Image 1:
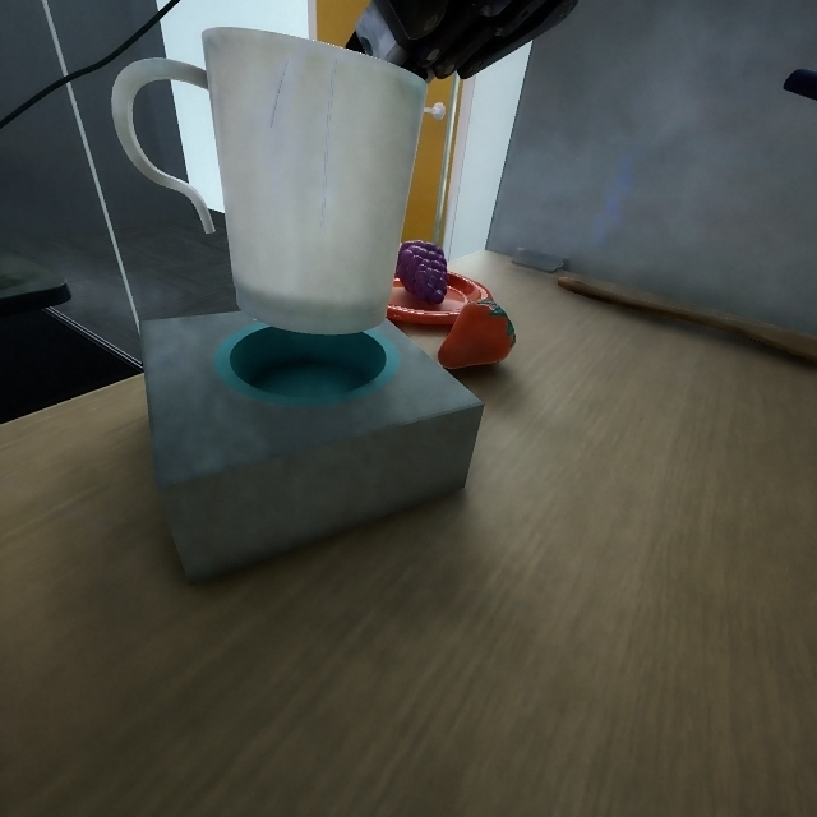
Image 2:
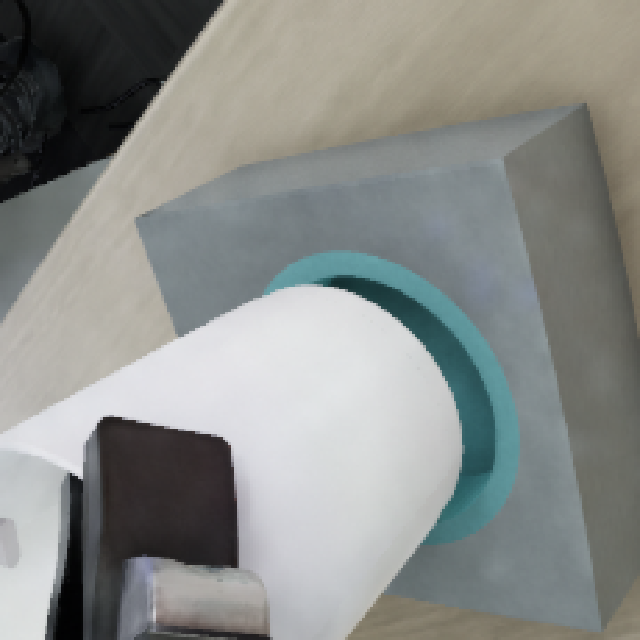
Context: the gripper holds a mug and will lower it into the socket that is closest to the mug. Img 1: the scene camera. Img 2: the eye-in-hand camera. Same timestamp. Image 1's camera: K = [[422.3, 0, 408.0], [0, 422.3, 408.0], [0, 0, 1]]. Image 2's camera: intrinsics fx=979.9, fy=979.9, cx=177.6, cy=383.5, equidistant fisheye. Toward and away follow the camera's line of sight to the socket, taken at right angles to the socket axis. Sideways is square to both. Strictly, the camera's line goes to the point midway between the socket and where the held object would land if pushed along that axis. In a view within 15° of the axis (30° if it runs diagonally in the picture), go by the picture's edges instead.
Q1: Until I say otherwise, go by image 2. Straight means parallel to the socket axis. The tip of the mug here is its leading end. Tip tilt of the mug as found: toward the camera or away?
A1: As found, the tip is tilted 5° away from the camera.

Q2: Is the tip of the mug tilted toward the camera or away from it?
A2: away

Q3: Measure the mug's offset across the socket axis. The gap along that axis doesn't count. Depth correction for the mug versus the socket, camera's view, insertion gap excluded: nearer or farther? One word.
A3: farther

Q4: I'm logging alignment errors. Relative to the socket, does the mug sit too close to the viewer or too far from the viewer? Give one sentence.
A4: It sits too close to the viewer.

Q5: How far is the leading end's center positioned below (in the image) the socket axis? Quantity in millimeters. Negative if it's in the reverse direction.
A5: -3.8
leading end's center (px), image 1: [314, 305]
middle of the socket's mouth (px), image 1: [310, 353]
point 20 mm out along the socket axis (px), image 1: [309, 311]
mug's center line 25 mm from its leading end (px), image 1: [317, 246]
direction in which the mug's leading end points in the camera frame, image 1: [-0.16, 0.85, 0.51]
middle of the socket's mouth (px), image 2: [374, 407]
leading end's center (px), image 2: [337, 418]
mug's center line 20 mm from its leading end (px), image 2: [288, 460]
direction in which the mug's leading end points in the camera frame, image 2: [0.63, -0.43, 0.65]
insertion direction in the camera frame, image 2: [0.68, -0.45, 0.58]
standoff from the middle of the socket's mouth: 19.0 mm
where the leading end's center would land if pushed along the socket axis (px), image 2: [382, 380]
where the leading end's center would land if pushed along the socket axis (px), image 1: [315, 345]
